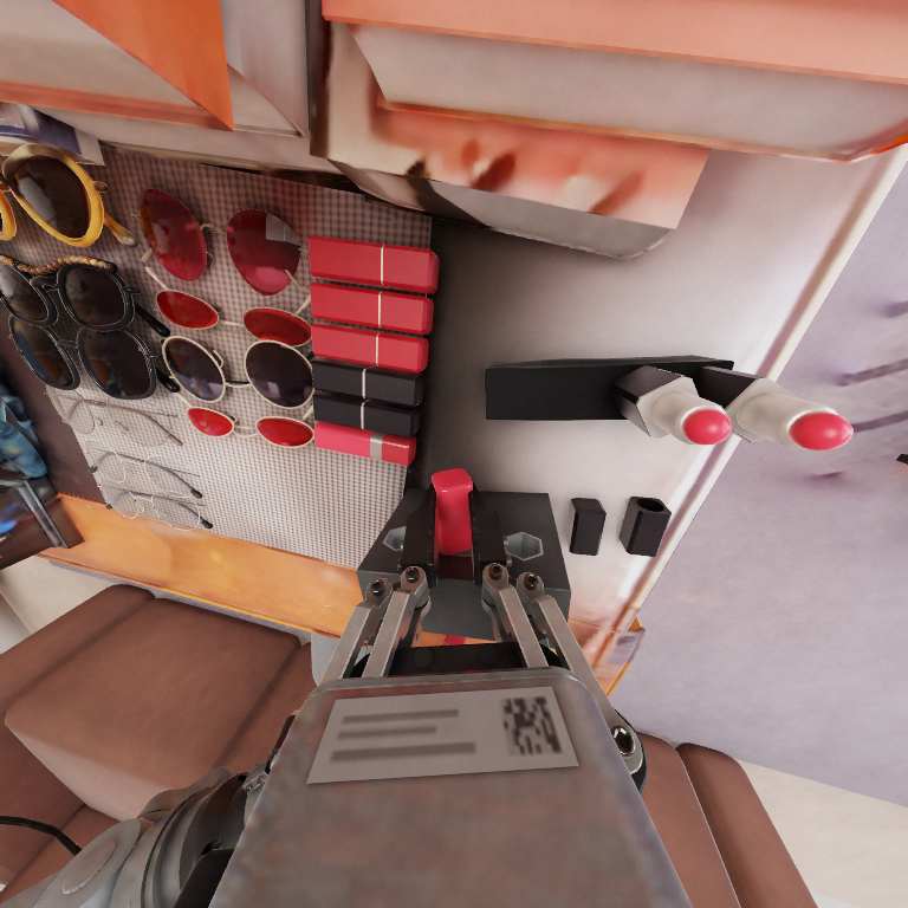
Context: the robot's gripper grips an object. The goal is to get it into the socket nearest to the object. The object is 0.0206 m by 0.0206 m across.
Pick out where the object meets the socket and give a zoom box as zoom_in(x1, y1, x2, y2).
zoom_in(380, 430, 500, 550)
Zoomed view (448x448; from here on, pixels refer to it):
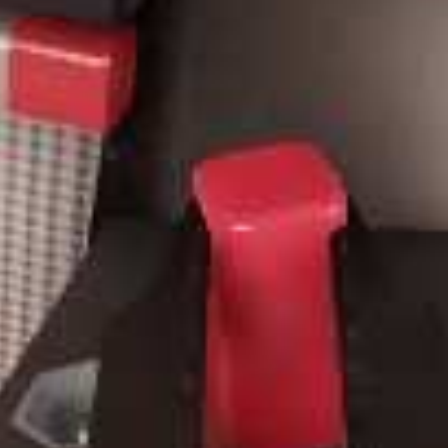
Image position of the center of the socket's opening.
(299, 415)
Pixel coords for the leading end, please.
(282, 411)
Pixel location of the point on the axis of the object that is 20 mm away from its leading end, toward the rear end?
(276, 317)
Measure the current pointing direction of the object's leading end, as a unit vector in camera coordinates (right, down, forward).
[0.05, 0.89, 0.46]
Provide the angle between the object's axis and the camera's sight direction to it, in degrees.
46.0
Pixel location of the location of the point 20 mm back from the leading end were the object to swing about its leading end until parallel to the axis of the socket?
(274, 311)
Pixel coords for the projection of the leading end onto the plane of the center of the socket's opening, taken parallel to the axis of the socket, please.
(282, 417)
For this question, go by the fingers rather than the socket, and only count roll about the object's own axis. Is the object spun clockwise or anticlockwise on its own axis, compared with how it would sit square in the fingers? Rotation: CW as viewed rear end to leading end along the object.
anticlockwise
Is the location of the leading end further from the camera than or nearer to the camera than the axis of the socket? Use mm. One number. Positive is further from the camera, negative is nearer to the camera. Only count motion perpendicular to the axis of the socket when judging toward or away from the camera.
0.0
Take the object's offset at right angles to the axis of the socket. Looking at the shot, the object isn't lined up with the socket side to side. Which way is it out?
Left
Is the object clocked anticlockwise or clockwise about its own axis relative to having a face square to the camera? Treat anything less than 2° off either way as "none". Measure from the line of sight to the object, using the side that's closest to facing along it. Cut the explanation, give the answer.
anticlockwise
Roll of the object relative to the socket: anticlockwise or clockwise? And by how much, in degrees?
25.1° anticlockwise
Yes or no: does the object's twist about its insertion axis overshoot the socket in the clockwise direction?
No
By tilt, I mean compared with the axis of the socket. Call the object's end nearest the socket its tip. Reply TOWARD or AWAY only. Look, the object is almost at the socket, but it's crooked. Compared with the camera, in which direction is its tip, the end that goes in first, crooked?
AWAY
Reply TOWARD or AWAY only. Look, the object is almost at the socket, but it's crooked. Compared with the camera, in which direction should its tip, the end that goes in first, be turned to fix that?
TOWARD
